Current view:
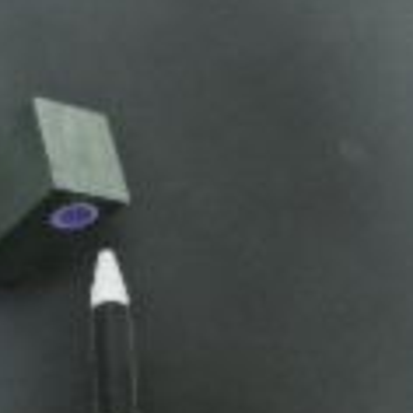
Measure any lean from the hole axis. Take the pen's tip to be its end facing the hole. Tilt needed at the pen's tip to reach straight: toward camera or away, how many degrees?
Toward, 8°
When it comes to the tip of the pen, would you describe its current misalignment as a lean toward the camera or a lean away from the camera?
Away
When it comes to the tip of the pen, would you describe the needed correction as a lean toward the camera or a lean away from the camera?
Toward
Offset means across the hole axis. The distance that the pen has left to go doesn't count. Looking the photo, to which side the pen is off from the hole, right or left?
Right
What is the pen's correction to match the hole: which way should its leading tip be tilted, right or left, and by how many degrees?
Left, 8 degrees
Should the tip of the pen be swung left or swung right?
It should be swung left.
